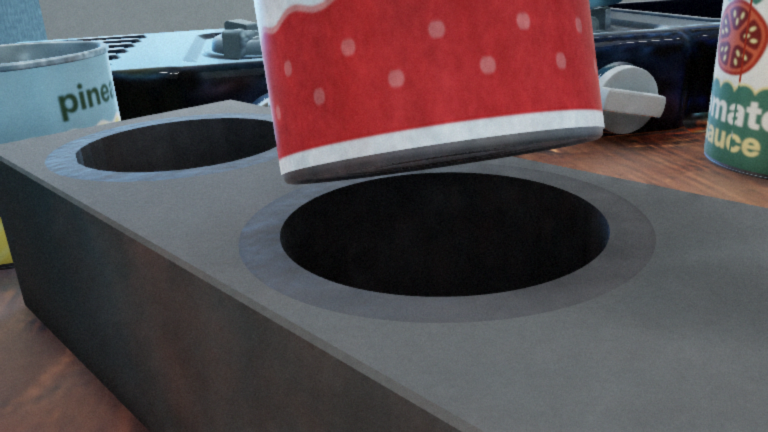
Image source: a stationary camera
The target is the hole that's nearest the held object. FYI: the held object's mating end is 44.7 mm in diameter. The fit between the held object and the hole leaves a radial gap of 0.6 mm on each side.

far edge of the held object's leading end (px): (445, 166)
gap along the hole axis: 8.4 mm
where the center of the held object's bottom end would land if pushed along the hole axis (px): (441, 219)
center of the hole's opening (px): (441, 220)
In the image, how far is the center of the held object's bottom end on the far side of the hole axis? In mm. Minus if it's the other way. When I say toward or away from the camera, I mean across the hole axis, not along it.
0.5
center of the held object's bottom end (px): (440, 163)
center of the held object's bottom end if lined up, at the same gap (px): (440, 164)
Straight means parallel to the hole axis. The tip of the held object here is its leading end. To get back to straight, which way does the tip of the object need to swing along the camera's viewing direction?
Away from the camera
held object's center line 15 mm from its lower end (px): (425, 55)
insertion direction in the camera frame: [0.05, 0.93, 0.36]
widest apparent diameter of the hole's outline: 329 px
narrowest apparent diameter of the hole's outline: 124 px
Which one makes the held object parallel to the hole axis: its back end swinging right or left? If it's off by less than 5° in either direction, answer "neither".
right
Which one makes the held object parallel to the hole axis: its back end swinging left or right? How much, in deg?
7° right
